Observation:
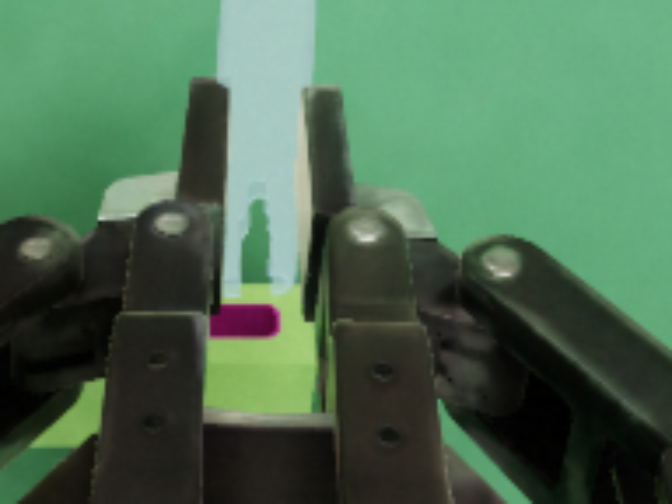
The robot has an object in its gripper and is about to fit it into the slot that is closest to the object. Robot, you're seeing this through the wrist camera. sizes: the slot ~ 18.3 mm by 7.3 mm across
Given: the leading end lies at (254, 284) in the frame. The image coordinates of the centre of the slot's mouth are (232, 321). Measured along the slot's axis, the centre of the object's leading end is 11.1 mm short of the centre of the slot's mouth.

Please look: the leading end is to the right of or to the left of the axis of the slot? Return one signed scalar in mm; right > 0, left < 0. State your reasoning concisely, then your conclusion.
Leading end at (254, 284), slot at (232, 321)
Gap along the axis ≈ 11.1 mm
Pushed straight in, it lands at (252, 314)
Its miss has a component of 19.2 px right
Scale that way ≈ 4.83 px/mm
Offset = 19.2 / 4.83 = 4.0 mm
=> +4.0

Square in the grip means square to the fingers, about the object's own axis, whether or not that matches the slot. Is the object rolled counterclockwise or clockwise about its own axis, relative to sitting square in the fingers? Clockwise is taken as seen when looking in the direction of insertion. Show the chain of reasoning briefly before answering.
Across its leading end, its midline runs from (214, 287) to (293, 282)
Square in the fingers, that would run from (214, 283) to (294, 286)
So it's rolled about 7° counterclockwise
=> Counterclockwise

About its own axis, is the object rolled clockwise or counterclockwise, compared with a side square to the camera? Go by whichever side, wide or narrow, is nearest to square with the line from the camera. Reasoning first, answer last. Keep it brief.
Across its leading end, its midline runs from (214, 287) to (293, 282)
Square to the camera, that would run from (214, 282) to (294, 287)
So it's rolled about 9° counterclockwise
=> Counterclockwise

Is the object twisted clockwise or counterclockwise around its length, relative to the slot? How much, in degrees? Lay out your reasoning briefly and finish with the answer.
Across its leading end, its midline runs from (214, 287) to (293, 282)
Matched to the slot, that would run from (214, 284) to (294, 285)
So it's rolled about 5° counterclockwise
=> 5 degrees counterclockwise

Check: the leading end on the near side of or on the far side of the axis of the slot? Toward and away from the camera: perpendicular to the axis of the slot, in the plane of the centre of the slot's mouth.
Far side

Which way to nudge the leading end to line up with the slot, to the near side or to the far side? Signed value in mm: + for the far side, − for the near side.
-1.7

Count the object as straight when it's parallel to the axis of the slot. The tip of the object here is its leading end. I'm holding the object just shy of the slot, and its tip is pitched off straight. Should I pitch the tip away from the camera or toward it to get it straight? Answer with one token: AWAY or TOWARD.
AWAY

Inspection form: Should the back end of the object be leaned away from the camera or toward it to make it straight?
The back end should be leaned 9° toward the camera.
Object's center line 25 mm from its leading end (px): (258, 194)
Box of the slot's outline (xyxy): [188, 305, 276, 337]
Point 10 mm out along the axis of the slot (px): (233, 294)
